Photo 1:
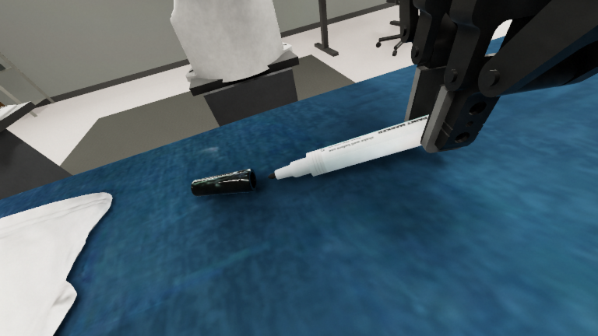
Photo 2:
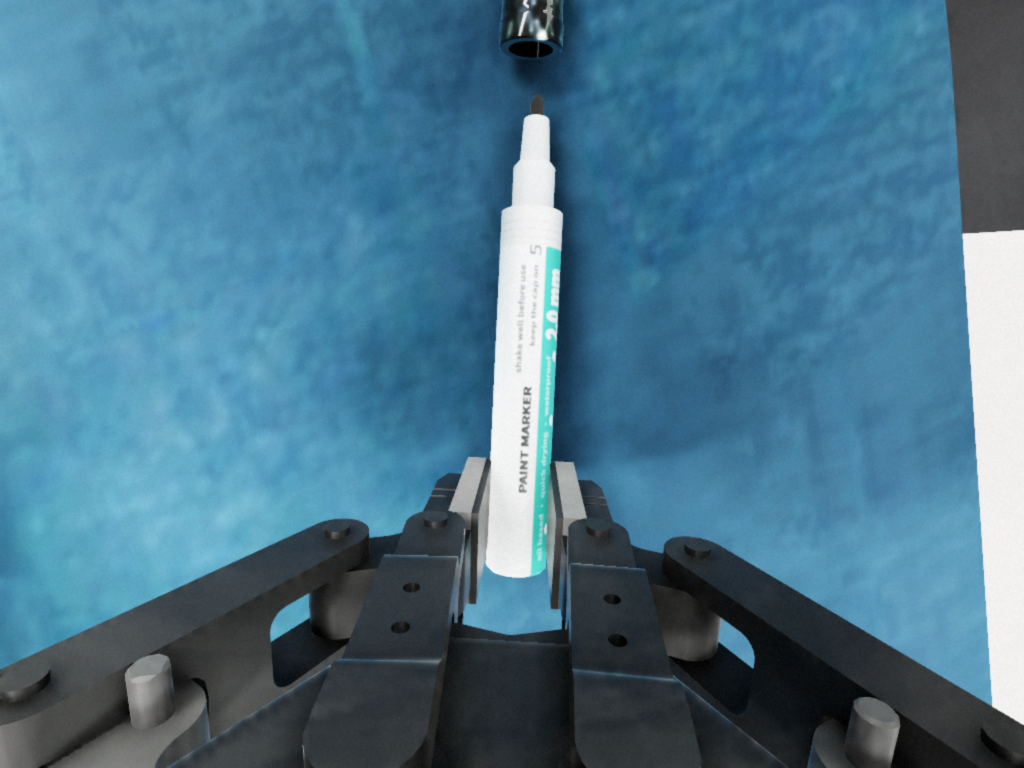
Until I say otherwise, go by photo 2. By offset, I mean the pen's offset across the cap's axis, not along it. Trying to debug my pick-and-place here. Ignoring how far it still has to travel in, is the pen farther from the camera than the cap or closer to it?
Farther
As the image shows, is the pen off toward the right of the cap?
Yes
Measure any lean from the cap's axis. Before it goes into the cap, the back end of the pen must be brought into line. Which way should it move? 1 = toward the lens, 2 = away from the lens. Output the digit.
2
